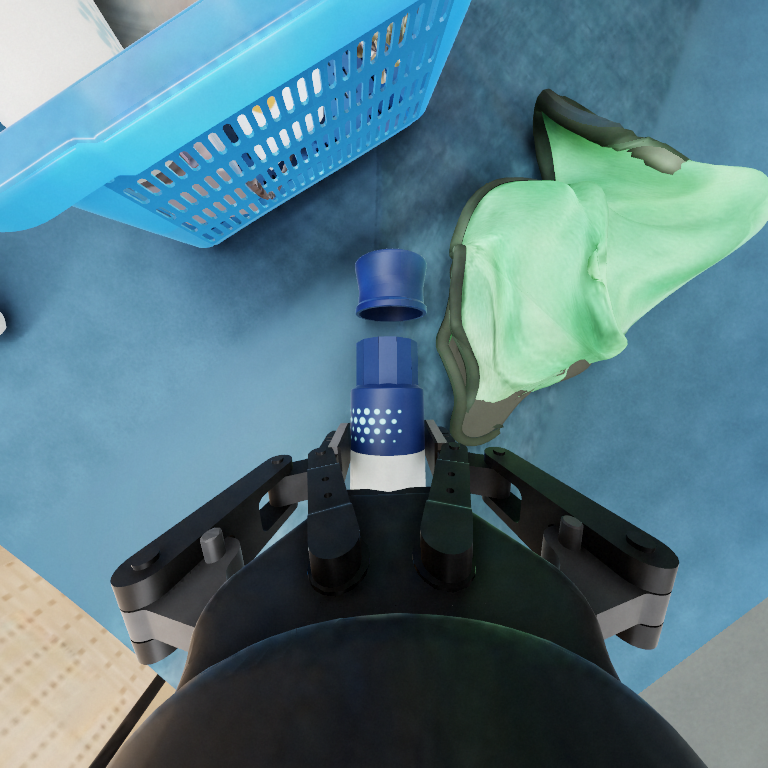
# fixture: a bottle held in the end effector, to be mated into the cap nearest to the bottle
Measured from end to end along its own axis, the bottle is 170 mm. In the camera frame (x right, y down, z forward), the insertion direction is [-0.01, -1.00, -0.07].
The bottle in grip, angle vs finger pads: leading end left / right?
right

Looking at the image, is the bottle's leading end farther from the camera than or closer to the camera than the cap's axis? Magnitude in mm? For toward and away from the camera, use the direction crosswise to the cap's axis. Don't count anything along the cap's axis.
Unclear from this view: probably between 3.0 mm closer and 10.0 mm farther. I'd look again from closer, or from another side.

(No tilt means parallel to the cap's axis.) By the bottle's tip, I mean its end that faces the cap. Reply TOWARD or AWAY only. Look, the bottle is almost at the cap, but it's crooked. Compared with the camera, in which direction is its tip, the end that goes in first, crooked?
AWAY

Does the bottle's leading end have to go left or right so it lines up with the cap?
right

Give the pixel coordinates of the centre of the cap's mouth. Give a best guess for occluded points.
[390, 314]

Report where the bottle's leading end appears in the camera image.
[386, 344]

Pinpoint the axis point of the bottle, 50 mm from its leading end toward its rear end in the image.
[387, 417]

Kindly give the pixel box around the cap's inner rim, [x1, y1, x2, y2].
[359, 306, 423, 321]

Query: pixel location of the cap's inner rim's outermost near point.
[391, 306]

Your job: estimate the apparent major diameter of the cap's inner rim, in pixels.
64 px

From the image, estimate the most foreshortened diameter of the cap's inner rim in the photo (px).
15 px

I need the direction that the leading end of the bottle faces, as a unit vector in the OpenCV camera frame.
[-0.01, -1.00, 0.07]

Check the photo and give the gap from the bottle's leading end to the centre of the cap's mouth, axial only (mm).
20.0 mm

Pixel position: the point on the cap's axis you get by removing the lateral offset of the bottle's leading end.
[391, 344]

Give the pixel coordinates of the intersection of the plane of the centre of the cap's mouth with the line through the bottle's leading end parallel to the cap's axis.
[386, 314]
